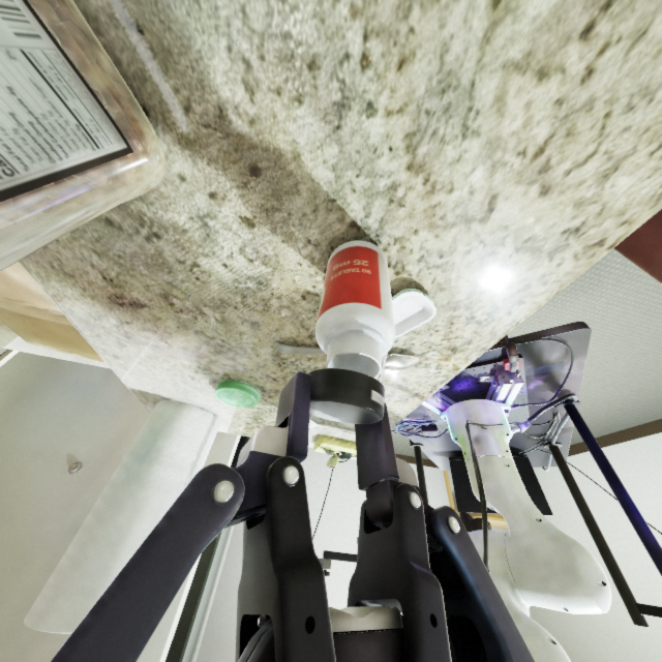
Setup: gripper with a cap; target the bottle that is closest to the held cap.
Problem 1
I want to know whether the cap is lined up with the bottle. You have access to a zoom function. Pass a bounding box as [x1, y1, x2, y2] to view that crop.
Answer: [260, 310, 410, 460]
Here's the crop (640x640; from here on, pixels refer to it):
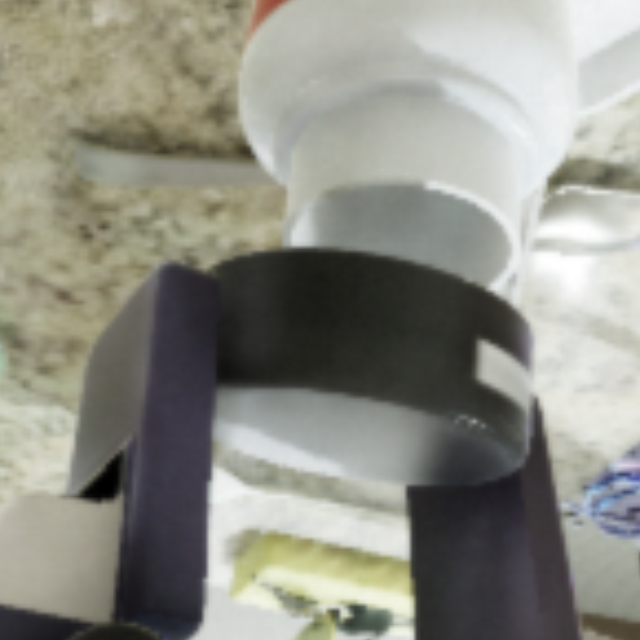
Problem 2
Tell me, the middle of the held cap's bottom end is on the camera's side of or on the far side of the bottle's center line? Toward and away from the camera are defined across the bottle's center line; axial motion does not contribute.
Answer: camera's side
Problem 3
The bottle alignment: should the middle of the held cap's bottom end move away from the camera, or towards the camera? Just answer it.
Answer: away
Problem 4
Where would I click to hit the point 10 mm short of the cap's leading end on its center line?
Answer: (349, 402)
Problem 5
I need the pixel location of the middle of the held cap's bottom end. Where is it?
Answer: (360, 317)
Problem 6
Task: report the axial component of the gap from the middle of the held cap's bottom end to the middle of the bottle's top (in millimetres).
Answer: 14.9 mm
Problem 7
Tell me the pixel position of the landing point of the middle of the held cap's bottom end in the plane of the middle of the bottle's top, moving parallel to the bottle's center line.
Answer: (367, 214)
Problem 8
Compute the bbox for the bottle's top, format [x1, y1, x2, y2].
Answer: [282, 178, 522, 311]
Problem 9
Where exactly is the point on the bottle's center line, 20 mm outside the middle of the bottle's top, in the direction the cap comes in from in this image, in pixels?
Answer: (395, 391)
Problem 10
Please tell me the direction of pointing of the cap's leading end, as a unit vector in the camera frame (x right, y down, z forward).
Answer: [0.16, -0.83, 0.53]
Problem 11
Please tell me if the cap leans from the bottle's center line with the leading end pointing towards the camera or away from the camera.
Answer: towards
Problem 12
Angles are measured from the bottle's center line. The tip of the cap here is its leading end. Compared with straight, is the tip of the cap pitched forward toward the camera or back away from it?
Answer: The tip is pitched forward toward the camera.
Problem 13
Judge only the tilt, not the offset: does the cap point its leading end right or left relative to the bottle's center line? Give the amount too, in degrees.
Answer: right, 4.3°
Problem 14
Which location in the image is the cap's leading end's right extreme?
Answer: (532, 342)
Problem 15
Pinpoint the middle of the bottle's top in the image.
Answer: (400, 250)
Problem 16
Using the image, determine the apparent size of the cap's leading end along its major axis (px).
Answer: 343 px
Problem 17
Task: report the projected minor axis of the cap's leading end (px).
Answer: 119 px
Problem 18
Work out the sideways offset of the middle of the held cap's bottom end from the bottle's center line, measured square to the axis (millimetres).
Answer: 9.0 mm
